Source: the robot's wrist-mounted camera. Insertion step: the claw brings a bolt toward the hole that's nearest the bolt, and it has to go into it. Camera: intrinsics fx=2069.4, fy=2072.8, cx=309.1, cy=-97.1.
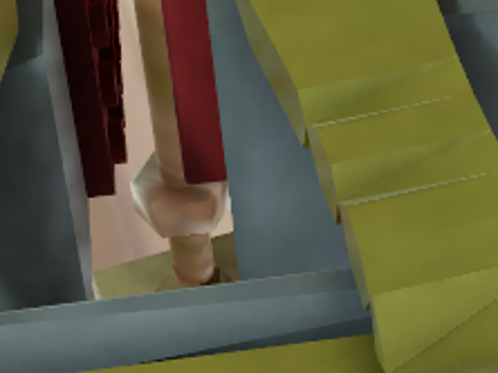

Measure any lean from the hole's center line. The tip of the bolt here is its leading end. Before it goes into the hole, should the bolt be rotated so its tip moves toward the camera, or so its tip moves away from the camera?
It should be rotated so its tip moves toward the camera.
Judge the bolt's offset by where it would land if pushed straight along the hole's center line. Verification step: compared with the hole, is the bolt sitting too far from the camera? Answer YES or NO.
YES
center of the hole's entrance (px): [195, 301]
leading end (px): [194, 270]
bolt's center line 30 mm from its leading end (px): [165, 66]
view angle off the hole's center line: 49°
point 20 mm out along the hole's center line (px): [172, 157]
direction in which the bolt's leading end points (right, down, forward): [0.06, 0.80, 0.60]
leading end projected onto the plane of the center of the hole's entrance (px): [195, 280]
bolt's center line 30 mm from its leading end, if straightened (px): [158, 48]
